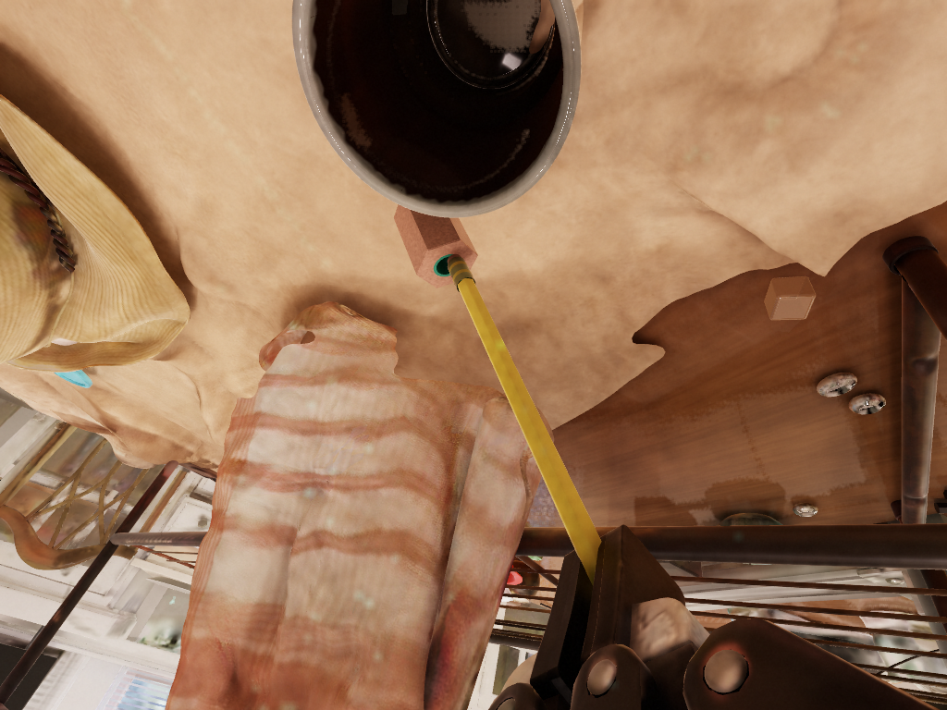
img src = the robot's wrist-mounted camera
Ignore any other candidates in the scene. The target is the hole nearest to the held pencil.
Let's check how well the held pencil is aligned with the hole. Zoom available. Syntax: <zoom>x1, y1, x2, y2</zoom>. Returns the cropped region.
<zoom>400, 210, 500, 310</zoom>
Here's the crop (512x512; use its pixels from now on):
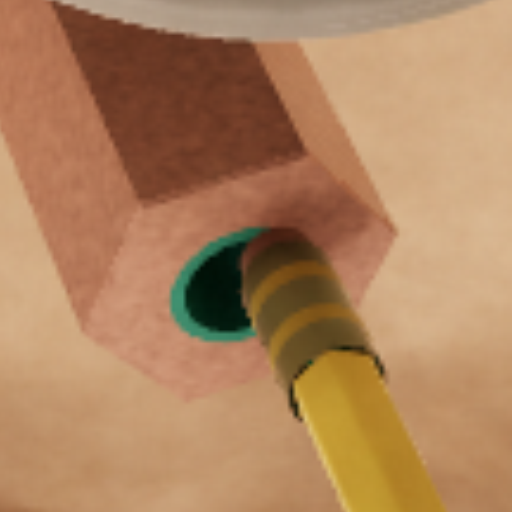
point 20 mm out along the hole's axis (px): [325, 463]
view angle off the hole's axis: 48°
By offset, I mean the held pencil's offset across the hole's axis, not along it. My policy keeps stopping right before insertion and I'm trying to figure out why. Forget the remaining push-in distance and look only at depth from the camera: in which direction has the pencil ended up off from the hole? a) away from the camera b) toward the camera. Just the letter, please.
b
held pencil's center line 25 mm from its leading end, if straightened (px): [382, 480]
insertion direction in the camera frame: [-0.35, -0.80, 0.49]
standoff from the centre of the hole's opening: 1 mm
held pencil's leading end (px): [274, 253]
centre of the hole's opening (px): [243, 286]
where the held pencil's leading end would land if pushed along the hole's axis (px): [269, 243]
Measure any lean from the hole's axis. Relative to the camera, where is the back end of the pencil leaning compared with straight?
Toward the camera
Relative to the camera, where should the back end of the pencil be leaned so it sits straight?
Away from the camera
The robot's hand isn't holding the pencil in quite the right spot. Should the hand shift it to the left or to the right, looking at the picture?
It should shift it to the left.
